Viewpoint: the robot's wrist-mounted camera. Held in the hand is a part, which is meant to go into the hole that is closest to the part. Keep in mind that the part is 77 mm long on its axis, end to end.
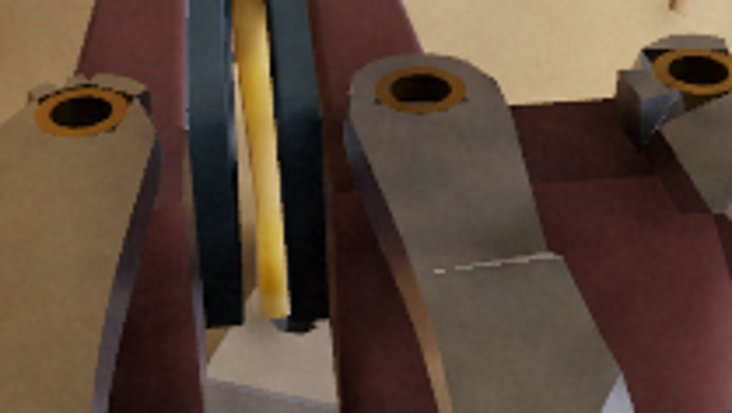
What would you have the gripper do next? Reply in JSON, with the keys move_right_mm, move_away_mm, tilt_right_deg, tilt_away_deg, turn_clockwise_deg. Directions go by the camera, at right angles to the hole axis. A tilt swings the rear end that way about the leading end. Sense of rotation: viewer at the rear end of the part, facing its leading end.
{"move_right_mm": 2.5, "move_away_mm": -1.4, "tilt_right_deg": 8, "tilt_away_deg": 0, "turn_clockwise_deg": 0}
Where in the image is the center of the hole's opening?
(294,323)
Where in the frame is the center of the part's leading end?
(274,313)
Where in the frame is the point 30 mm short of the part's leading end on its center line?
(263,70)
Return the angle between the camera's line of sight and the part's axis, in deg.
63°
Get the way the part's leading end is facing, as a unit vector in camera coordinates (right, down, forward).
[0.02, 0.95, 0.31]
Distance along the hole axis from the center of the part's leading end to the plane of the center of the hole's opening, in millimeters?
0 mm
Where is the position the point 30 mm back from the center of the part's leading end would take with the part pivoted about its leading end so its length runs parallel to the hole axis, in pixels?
(300,72)
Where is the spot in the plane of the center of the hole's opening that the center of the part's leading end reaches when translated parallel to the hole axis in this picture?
(274,315)
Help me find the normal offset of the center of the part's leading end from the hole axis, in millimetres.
3 mm
